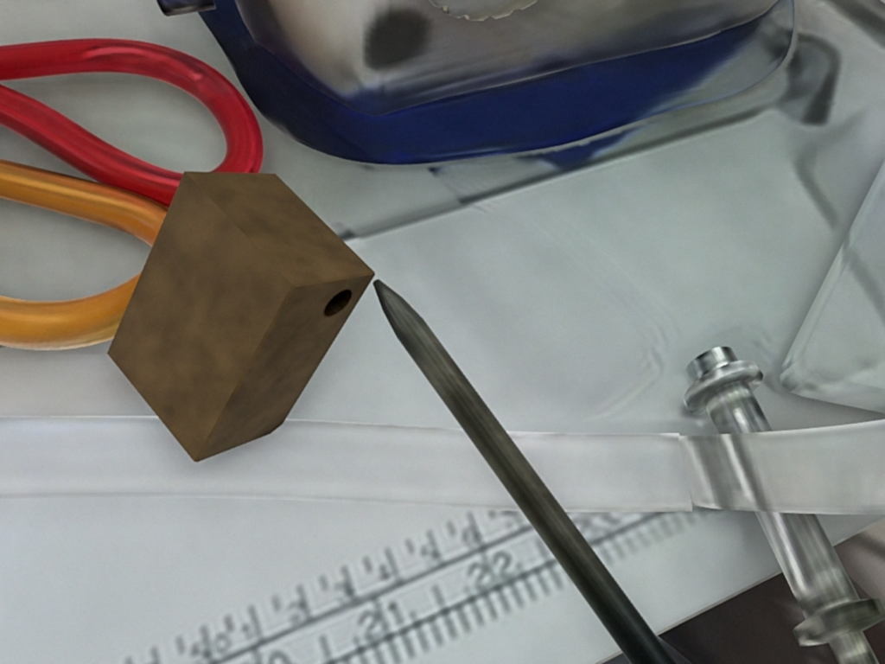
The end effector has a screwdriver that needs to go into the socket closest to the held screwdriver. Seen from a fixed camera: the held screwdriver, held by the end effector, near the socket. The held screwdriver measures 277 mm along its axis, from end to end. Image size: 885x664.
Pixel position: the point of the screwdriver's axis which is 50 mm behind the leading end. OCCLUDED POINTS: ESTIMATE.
(522, 489)
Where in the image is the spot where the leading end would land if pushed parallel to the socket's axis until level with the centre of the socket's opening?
(368, 274)
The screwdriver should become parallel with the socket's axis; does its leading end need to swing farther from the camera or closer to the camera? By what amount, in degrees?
Farther, 4°
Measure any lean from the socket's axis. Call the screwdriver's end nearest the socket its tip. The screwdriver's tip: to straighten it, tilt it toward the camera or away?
Away, by 4°.
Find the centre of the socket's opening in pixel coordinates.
(338, 302)
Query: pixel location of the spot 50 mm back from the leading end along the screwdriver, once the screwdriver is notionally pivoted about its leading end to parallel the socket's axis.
(556, 460)
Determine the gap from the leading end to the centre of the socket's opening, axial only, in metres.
0.002 m
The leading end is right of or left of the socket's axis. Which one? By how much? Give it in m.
Right, 0.008 m
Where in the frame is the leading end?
(375, 280)
